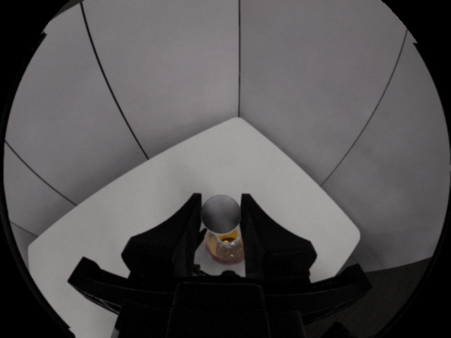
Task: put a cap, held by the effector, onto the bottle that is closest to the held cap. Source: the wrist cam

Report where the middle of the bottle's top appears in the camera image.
(227,230)

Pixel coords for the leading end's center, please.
(221,216)

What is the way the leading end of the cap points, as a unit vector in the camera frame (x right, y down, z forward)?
[0.00, 0.48, 0.88]

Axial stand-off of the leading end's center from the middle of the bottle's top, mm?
Unclear when looking along the axis: probably 23 to 40 mm. A look from the side would help.

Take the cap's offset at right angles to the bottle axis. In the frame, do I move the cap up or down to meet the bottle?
down

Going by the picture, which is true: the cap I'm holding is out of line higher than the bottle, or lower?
higher

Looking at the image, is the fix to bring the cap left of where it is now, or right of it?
The fix is to bring it right.

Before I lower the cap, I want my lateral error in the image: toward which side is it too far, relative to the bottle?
The left.

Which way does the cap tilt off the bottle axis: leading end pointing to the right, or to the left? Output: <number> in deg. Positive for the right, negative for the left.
-2

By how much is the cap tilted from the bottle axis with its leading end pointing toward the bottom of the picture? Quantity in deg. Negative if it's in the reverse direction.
-7
